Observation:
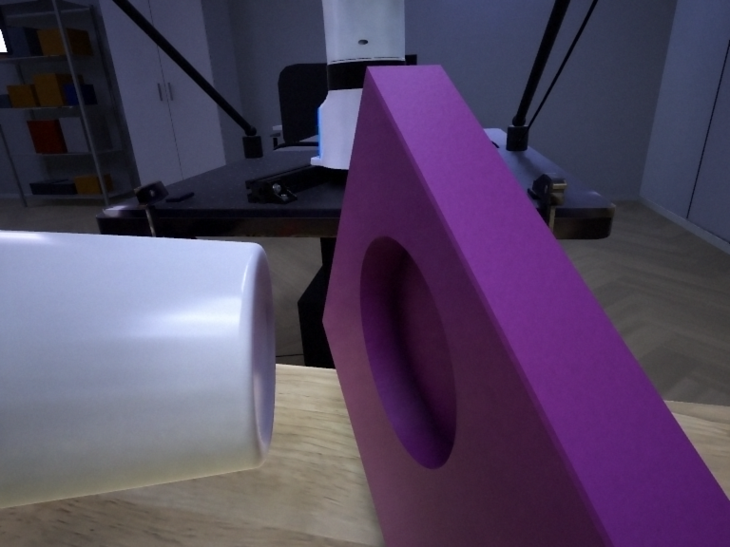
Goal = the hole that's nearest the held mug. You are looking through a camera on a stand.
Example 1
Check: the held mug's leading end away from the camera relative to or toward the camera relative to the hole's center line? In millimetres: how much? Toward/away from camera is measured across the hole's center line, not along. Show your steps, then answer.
Leading end at (267, 350), hole at (397, 349)
Gap along the axis ≈ 38.4 mm
Pushed straight in, it lands at (380, 326)
Its miss has a component of 11.7 px away from the camera
Scale that way ≈ 0.97 px/mm
Offset = 11.7 / 0.97 = 12.1 mm
Final answer: Away, 12.1 mm
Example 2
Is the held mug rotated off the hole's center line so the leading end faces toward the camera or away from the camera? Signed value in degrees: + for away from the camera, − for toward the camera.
-10
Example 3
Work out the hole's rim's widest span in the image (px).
238 px
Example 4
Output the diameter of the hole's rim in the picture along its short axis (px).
80 px
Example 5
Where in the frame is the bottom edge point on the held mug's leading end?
(268, 462)
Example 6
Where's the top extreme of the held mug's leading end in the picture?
(267, 247)
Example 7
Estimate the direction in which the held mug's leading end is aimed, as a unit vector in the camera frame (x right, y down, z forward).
[0.99, -0.03, 0.10]
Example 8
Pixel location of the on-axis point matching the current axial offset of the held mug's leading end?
(275, 377)
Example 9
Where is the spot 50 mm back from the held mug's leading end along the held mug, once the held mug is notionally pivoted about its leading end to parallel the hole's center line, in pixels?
(90, 387)
